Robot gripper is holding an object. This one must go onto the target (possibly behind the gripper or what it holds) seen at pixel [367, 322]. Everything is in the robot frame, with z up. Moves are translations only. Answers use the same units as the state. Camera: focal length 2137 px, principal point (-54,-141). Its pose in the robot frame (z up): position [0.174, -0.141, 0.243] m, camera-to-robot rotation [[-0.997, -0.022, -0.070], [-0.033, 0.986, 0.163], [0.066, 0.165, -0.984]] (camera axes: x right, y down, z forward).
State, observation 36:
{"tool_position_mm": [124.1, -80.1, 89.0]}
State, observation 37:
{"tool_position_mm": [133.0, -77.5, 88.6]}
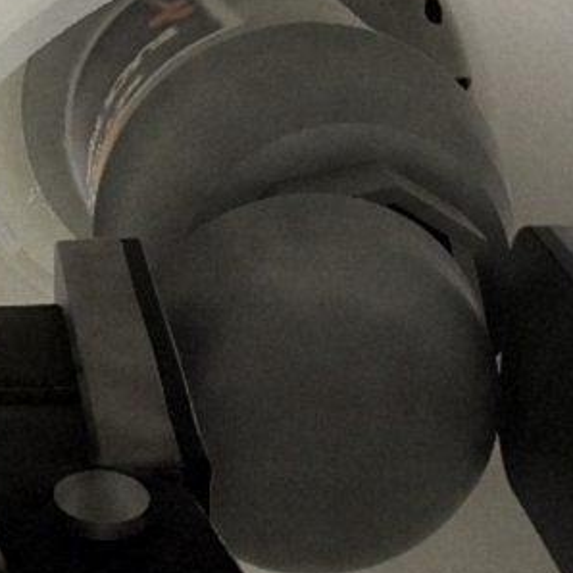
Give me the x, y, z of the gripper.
[133.0, -77.5, 88.6]
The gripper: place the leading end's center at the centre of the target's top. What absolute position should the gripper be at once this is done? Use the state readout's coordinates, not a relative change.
[126.0, -78.8, 82.1]
